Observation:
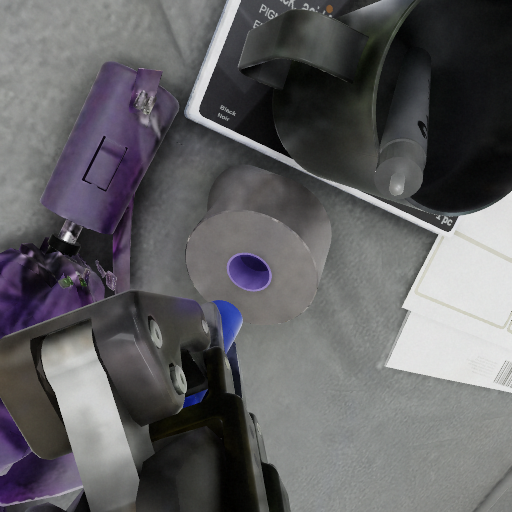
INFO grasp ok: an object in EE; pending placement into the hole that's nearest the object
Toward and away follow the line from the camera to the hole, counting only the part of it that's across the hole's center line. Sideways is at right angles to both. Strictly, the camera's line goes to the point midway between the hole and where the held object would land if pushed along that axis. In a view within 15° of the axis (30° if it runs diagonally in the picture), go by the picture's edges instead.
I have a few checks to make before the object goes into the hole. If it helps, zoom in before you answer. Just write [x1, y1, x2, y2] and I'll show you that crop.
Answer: [190, 220, 300, 330]
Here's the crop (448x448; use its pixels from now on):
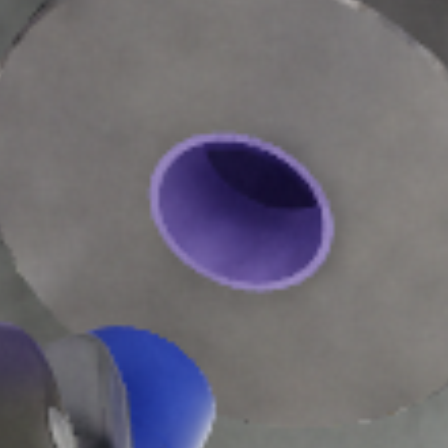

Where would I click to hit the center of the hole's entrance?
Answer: (240, 213)

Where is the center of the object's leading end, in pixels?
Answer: (138, 390)

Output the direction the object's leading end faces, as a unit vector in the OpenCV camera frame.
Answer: [0.29, -0.51, 0.81]

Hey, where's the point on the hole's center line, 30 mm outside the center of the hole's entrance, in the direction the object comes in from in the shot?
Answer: (152, 382)

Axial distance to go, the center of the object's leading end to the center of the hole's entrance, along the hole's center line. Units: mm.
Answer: 26 mm

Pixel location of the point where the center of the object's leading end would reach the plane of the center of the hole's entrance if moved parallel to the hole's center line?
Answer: (215, 244)

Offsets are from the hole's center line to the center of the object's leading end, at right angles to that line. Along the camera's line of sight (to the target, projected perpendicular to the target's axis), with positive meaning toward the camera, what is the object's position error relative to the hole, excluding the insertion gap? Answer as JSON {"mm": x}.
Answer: {"mm": -6}

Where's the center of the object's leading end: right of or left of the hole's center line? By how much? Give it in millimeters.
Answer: Left, 1 mm
